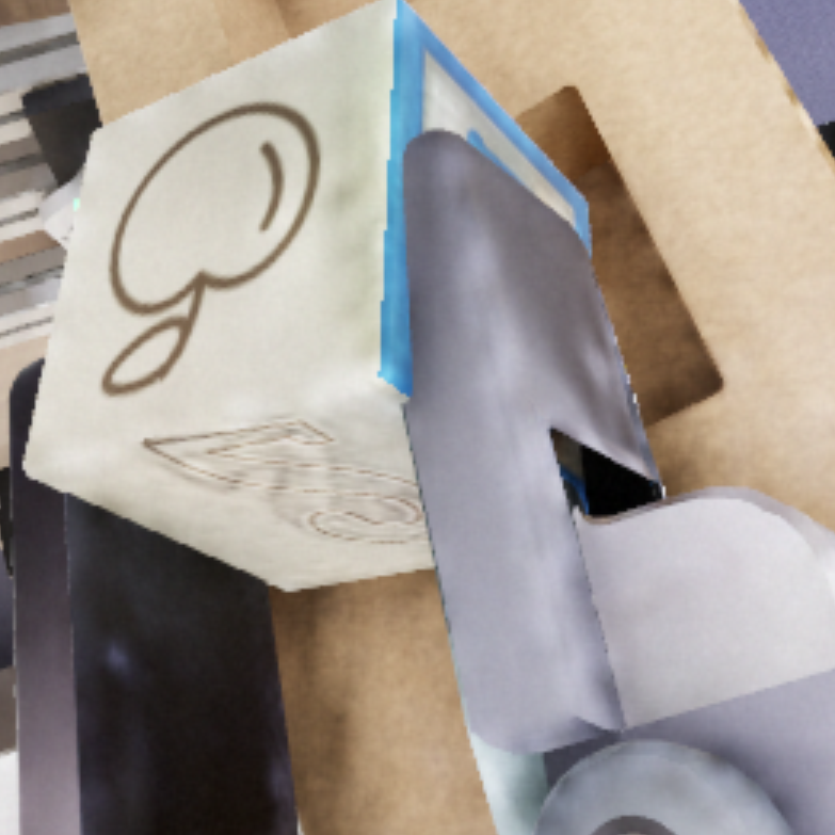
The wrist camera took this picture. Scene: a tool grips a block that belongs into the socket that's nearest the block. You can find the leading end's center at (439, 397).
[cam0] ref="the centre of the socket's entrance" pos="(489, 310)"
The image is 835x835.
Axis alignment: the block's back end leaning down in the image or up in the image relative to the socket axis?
Up
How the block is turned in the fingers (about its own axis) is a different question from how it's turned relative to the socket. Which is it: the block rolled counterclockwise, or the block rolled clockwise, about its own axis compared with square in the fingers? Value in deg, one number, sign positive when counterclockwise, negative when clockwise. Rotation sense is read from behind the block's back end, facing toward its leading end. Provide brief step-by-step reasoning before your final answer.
Across its leading end, its midline runs from (436, 570) to (441, 249)
Square in the fingers, that would run from (464, 562) to (417, 258)
So it's rolled about 10° clockwise
Answer: -10
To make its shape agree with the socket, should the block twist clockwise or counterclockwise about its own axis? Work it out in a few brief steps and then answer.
Across its leading end, its midline runs from (436, 570) to (441, 249)
Matched to the socket, that would run from (480, 556) to (405, 265)
So it's rolled about 15° clockwise
Answer: Counterclockwise
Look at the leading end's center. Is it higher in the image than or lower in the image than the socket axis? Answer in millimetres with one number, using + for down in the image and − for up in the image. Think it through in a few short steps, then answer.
Leading end at (439, 397), socket at (489, 310)
Gap along the axis ≈ 5.8 mm
Pushed straight in, it lands at (468, 407)
Its miss has a component of 97.7 px down in the image
Scale that way ≈ 11.31 px/mm
Offset = 97.7 / 11.31 = 8.6 mm
Answer: +8.6
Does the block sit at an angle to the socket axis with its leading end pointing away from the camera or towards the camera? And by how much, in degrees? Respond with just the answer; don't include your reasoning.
12° towards
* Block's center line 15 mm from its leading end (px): (334, 321)
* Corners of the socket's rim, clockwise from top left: (299, 247), (573, 81), (728, 388), (403, 545)
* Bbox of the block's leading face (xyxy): [286, 200, 612, 595]
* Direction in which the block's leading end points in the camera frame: [0.57, 0.46, 0.68]
